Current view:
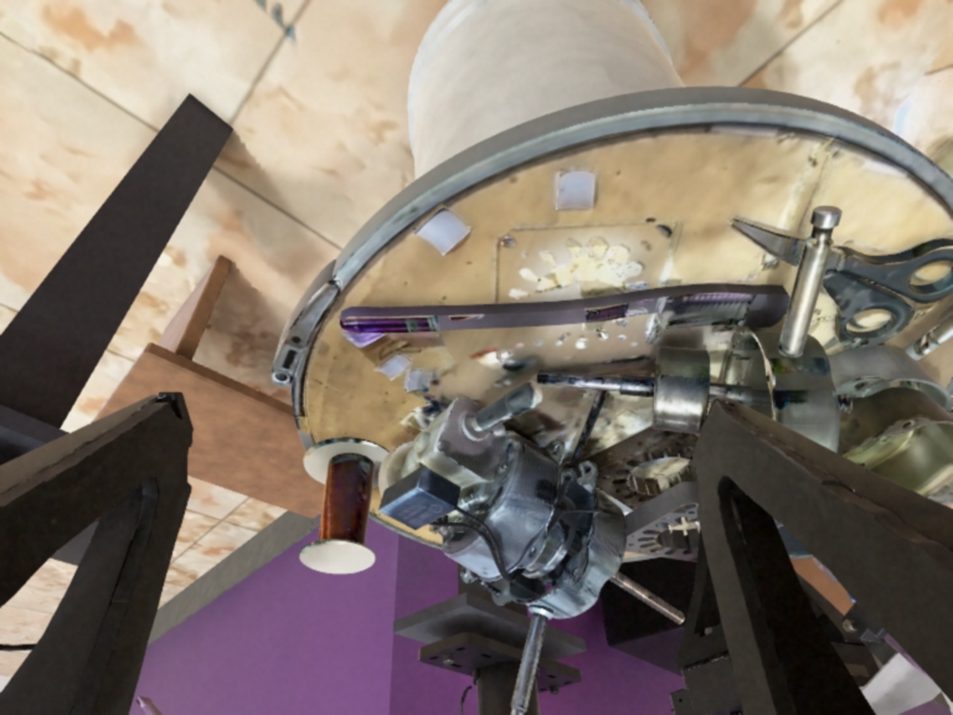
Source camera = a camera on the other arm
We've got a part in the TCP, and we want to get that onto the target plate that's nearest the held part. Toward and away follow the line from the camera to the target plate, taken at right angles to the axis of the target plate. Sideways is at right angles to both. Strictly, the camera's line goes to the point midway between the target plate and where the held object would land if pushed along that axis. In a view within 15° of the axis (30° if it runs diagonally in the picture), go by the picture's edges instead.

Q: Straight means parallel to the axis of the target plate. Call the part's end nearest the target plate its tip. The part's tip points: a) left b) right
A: b
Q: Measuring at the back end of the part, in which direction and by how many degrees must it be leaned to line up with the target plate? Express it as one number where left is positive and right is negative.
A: -3.6°
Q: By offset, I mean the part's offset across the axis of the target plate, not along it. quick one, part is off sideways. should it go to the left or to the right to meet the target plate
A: to the left
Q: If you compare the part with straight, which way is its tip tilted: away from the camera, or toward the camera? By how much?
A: Toward the camera, 4.9 degrees
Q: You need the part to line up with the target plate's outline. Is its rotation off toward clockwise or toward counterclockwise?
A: It's off toward counterclockwise.
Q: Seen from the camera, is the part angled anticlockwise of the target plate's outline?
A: Yes
